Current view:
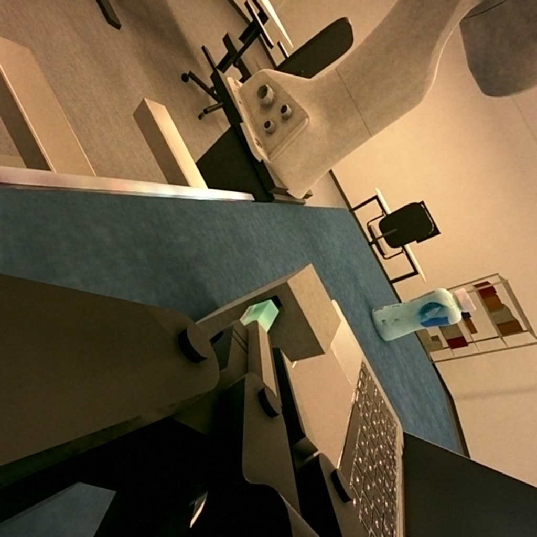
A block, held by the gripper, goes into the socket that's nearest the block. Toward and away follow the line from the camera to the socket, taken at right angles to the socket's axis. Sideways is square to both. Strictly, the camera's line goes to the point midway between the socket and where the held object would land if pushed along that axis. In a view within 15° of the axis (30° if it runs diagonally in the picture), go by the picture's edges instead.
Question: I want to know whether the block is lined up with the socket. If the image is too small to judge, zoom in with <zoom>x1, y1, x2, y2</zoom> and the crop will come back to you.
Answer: <zoom>210, 250, 310, 350</zoom>
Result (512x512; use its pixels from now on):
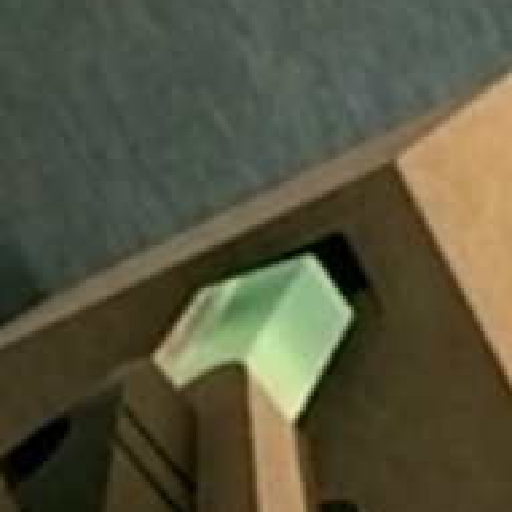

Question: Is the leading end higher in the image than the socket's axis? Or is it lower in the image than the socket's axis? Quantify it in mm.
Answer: Higher, 1.3 mm

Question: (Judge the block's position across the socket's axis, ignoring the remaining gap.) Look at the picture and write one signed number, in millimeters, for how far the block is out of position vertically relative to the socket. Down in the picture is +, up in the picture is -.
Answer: -1.3 mm

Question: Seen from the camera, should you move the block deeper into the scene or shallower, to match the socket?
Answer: Deeper

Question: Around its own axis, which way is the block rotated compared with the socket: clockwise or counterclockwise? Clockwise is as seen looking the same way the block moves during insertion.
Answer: Clockwise

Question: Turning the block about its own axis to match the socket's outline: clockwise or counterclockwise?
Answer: Counterclockwise

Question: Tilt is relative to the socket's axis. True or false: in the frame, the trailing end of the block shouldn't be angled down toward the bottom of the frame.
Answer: True

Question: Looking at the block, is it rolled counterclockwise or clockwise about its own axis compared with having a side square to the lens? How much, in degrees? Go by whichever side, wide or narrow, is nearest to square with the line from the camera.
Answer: Clockwise, 30°

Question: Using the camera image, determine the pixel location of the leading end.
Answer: (276, 300)

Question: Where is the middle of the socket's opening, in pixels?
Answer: (299, 298)

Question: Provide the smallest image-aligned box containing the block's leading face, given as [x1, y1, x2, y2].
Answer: [200, 251, 356, 345]

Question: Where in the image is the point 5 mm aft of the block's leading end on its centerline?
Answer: (254, 335)

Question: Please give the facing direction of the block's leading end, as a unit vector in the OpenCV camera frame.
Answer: [0.39, -0.50, 0.77]

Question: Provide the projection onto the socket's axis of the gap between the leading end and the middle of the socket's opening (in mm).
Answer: 5.3 mm

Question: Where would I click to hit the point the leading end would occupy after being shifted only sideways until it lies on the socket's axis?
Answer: (274, 319)

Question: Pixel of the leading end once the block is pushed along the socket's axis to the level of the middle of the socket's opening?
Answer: (301, 279)
